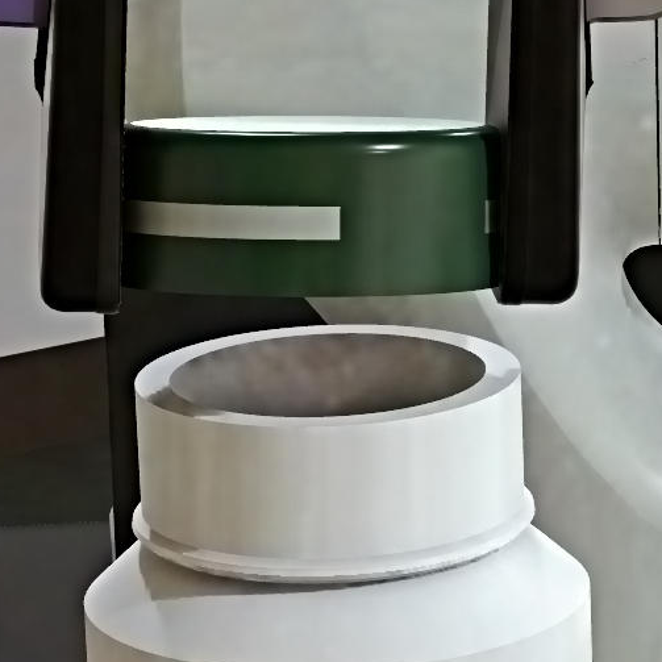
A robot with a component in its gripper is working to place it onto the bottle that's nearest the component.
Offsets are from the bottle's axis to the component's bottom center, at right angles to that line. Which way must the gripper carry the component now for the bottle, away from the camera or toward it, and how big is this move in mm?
Away from the camera, 3.5 mm.

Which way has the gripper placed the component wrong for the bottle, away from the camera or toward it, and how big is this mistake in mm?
Toward the camera, 3.5 mm.

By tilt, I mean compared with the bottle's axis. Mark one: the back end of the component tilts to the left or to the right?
right

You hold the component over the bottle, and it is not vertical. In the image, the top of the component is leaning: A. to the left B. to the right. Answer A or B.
B

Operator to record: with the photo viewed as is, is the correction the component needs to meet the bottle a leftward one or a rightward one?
Rightward

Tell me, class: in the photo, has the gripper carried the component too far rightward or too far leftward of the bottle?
It has carried it too far leftward.

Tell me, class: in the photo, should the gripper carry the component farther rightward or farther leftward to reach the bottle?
It should carry it farther rightward.

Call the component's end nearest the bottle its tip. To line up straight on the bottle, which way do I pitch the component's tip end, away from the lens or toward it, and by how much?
Away from the lens, 10°
